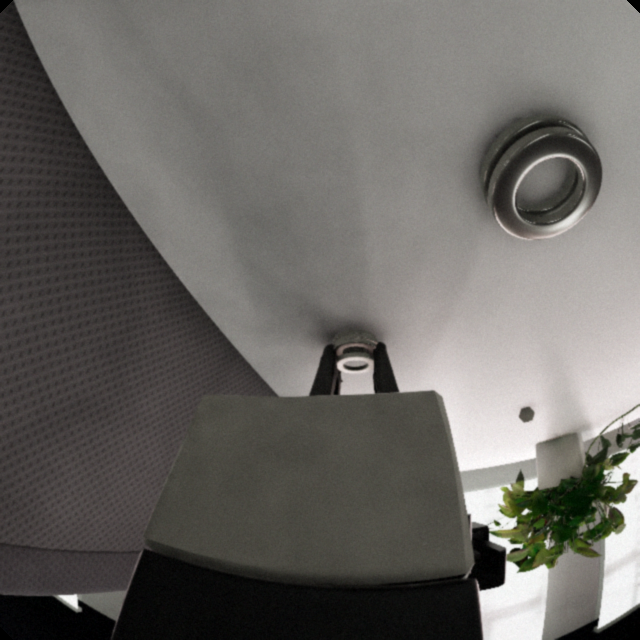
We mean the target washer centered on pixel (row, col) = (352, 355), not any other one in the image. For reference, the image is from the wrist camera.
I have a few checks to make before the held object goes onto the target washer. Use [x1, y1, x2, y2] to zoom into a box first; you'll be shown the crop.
[310, 300, 410, 400]
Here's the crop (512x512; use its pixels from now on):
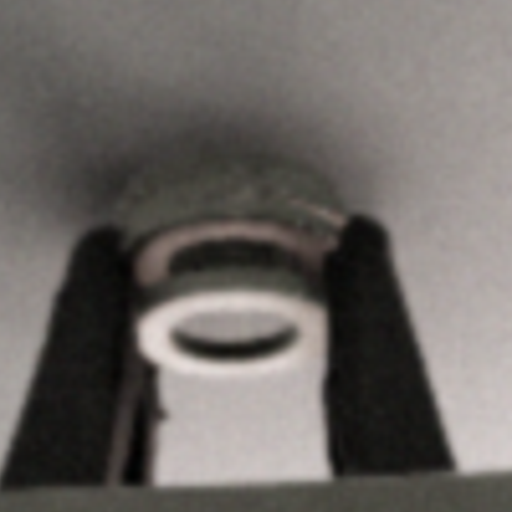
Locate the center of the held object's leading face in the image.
(232, 315)
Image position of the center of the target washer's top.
(231, 268)
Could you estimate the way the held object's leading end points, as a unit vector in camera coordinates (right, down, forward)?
[0.04, -0.85, 0.53]
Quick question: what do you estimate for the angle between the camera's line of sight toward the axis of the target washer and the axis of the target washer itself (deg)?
64.4
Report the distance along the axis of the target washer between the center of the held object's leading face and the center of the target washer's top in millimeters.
2.5 mm
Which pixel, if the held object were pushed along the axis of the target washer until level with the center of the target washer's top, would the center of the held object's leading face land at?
(231, 289)
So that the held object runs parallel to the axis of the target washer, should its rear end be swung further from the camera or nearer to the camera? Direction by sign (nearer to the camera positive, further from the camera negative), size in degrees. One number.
-0.6
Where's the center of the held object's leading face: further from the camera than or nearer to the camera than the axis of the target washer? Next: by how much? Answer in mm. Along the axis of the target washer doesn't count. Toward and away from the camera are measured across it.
4.4 mm further
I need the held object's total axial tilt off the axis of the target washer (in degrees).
0.7
